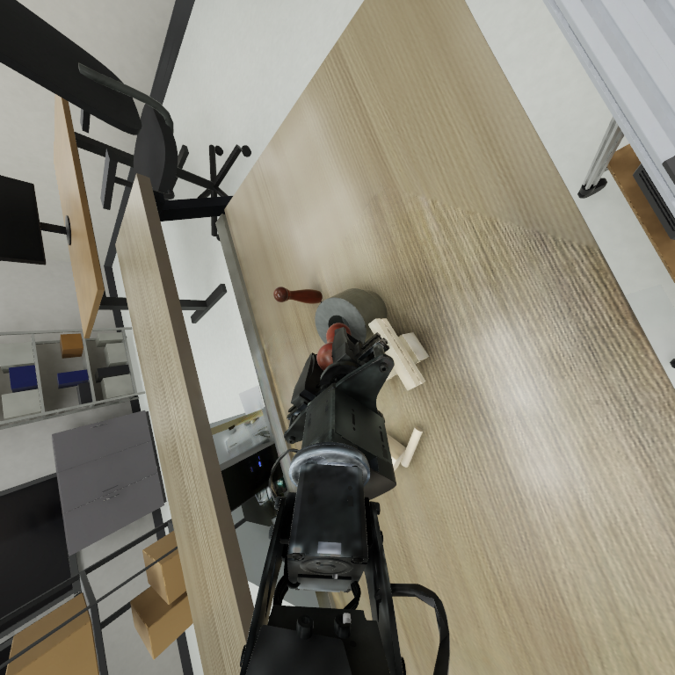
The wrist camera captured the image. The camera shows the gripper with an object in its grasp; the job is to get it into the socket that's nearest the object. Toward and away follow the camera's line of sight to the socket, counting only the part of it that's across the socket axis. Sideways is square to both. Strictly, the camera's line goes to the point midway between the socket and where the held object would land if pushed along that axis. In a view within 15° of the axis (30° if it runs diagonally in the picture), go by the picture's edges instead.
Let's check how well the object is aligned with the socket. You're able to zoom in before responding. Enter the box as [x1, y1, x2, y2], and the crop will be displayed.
[260, 280, 380, 400]
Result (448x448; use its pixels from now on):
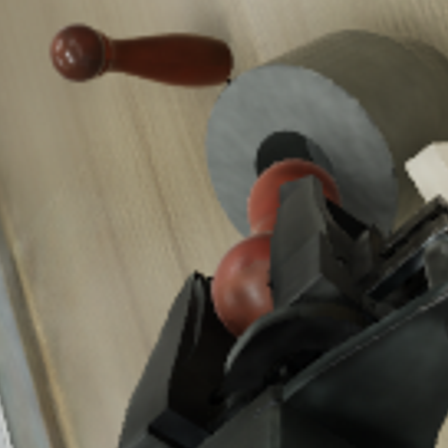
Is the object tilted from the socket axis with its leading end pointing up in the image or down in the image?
up
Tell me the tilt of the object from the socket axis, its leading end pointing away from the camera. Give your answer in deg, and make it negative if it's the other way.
+21
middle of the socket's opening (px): (295, 176)
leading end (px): (297, 196)
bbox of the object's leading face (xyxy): [255, 157, 339, 233]
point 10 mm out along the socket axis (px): (274, 190)
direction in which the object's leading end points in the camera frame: [0.12, -0.46, 0.88]
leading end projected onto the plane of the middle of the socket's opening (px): (311, 186)
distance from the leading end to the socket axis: 5.6 mm
